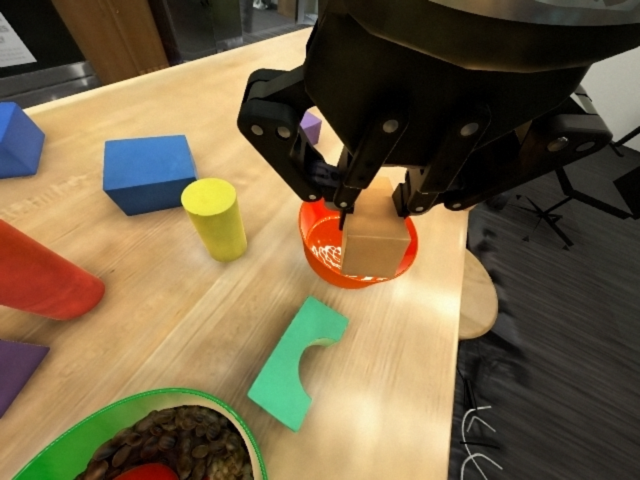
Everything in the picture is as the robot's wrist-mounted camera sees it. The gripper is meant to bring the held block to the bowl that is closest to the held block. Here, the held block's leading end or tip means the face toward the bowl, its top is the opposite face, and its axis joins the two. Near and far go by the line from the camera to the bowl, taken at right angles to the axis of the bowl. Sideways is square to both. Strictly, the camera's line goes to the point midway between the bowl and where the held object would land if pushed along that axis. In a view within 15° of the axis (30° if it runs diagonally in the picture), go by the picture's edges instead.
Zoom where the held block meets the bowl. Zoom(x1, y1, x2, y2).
zoom(170, 90, 450, 370)
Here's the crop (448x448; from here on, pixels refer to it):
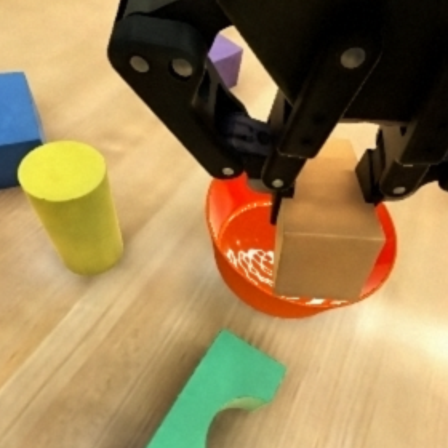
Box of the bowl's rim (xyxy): [209, 147, 394, 303]
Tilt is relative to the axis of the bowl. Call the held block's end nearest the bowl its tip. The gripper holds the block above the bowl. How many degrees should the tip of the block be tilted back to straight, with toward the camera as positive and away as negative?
-6.5°
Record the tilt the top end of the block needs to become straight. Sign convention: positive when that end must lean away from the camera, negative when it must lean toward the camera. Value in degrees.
-6.5°
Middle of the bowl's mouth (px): (304, 214)
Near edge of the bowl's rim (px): (260, 286)
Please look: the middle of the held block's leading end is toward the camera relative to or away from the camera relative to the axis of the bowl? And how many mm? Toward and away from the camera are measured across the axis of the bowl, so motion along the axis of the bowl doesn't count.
27.4 mm toward
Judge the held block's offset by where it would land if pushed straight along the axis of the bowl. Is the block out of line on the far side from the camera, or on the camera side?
On the camera side, 27.4 mm.
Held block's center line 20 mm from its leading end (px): (314, 211)
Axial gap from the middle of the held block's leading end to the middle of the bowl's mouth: 13.5 mm
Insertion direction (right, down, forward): [-0.18, 0.54, 0.82]
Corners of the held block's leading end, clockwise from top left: (271, 194), (333, 198), (357, 302), (272, 296)
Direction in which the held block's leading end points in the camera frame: [-0.03, 0.71, 0.70]
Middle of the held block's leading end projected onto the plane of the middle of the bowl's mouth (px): (299, 253)
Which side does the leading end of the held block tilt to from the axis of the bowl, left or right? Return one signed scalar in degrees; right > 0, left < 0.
13.2
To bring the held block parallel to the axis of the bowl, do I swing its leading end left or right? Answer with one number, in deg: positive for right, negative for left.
-13.2
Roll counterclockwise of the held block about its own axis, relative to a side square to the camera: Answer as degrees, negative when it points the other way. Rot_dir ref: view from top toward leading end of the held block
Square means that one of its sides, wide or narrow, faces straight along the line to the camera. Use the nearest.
14.1
